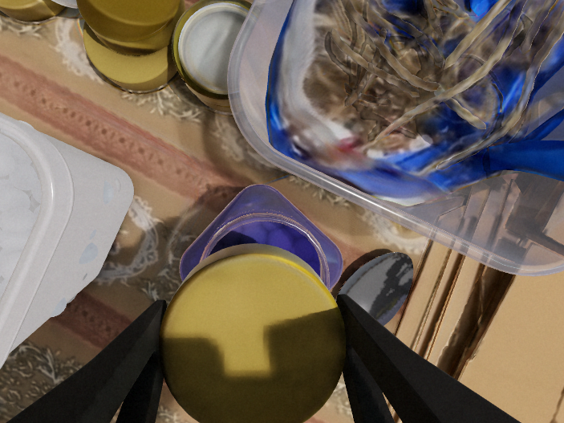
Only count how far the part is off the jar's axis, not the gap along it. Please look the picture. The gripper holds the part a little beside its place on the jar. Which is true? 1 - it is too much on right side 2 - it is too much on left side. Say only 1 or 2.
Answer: 2

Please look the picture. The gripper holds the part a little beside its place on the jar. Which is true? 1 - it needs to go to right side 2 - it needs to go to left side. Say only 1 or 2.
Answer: 1

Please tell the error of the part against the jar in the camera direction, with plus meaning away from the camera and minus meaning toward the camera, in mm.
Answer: +10.0 mm

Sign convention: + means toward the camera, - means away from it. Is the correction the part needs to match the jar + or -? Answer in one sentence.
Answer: The correction is +.
